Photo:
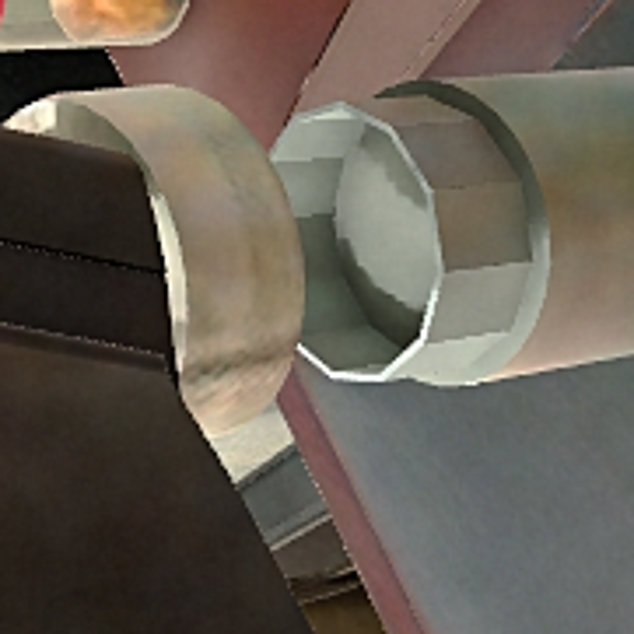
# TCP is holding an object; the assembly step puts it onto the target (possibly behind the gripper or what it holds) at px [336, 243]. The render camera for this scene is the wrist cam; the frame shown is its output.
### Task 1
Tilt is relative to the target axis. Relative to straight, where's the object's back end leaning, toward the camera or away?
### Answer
It's leaning toward the camera.
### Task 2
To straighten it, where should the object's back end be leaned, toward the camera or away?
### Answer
It should be leaned away from the camera.
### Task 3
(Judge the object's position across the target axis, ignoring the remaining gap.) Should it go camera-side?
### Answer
No.
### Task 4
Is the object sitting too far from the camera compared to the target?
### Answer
No
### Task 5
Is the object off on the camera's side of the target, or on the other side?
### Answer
the camera's side
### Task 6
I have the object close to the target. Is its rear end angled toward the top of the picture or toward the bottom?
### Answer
Bottom
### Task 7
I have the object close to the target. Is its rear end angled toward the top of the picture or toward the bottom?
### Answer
Bottom
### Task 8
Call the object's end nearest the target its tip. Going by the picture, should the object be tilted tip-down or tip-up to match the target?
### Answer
tip-down
